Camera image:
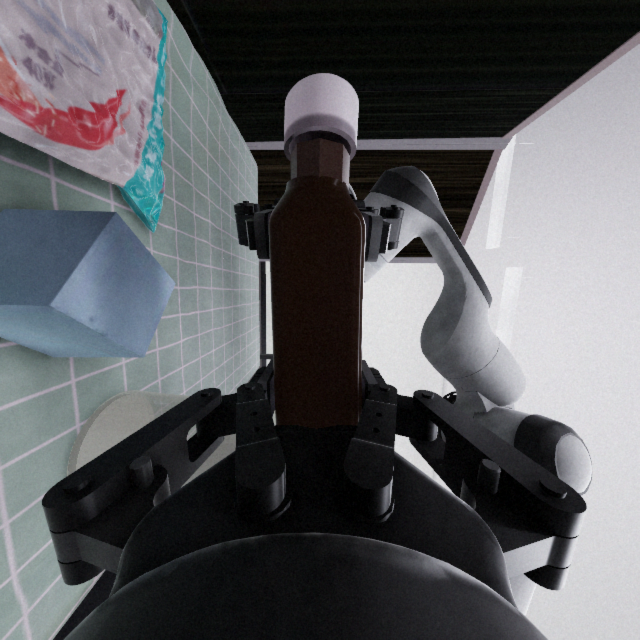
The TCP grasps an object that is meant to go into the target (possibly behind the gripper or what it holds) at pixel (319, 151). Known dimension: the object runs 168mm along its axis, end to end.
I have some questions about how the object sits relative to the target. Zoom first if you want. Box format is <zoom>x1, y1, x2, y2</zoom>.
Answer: <zoom>130, 50, 470, 390</zoom>
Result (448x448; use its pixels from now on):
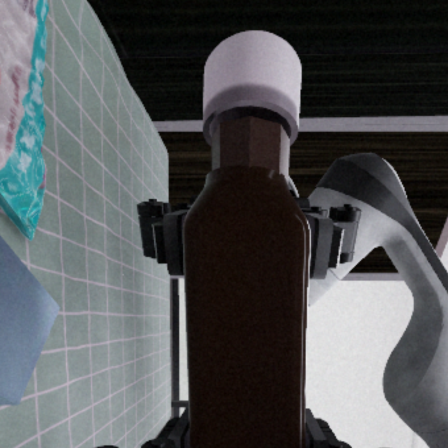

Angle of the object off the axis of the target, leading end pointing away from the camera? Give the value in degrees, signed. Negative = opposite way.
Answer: -3

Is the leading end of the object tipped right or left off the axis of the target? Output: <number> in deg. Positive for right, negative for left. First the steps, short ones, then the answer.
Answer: Leading end at [250, 138]
50 mm back along its center line: [249, 271]
If it were straight, that would be at [248, 270]
The difference has a component of 1.2 px right
At about 2.39 px/mm, that's 1.2 / 2.39 = 0.5 mm
Its tail end leans asin(0.5 / 50) = 1° that way, so its leading end points left
Answer: -1

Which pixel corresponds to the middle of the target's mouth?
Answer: [250, 133]

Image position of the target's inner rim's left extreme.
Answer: [209, 132]

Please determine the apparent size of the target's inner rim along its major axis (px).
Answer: 82 px

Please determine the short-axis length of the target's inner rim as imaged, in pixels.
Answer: 48 px

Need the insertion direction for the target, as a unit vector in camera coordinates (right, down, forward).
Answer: [0.02, -0.99, -0.15]

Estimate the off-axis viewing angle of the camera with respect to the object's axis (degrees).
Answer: 65 deg

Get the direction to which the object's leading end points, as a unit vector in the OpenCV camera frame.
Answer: [0.01, -0.98, -0.19]

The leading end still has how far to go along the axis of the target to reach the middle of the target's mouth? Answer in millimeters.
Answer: 2.1 mm

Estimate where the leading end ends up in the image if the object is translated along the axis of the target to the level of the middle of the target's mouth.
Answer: [250, 132]

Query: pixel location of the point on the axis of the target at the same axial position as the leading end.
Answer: [250, 139]
